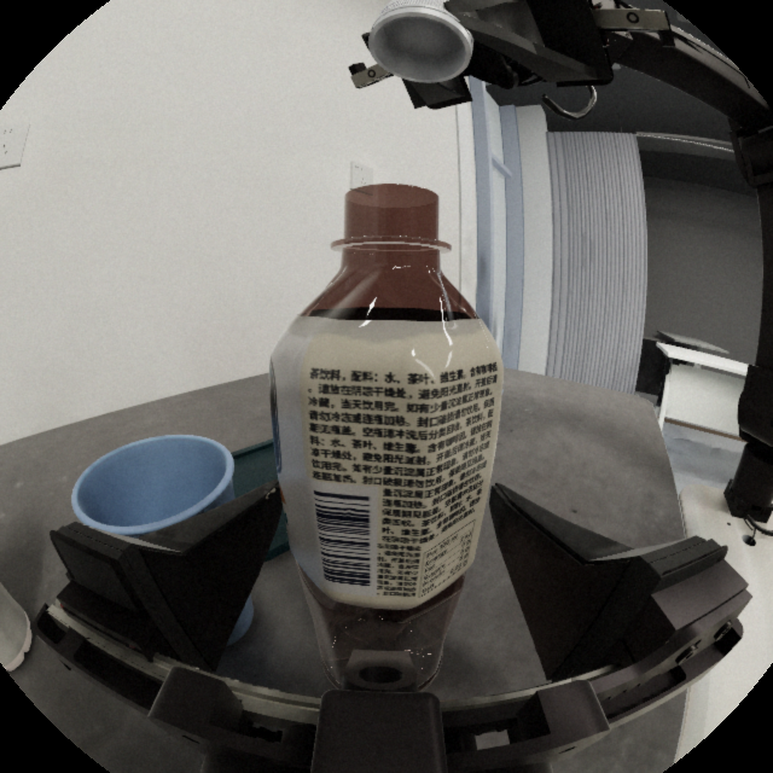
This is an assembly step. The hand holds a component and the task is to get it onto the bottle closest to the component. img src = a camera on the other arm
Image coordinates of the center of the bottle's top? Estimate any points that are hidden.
(391, 196)

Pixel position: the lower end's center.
(418, 50)

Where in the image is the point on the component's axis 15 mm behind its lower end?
(426, 27)

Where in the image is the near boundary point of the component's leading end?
(422, 12)

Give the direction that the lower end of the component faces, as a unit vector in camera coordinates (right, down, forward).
[-0.20, 0.97, 0.11]

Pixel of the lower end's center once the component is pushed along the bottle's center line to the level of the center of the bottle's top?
(419, 195)

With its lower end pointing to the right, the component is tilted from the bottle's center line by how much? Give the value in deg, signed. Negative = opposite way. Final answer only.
-10.0

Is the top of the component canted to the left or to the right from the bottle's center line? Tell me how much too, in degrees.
Right, 10.0°

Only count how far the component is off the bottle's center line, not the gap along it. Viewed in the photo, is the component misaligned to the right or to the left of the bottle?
Right

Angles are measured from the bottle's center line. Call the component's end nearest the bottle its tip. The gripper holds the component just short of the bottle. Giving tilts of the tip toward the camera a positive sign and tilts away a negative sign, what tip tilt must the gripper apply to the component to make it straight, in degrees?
-11.1°

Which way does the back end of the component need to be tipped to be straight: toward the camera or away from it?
The back end needs to be tipped toward the camera.
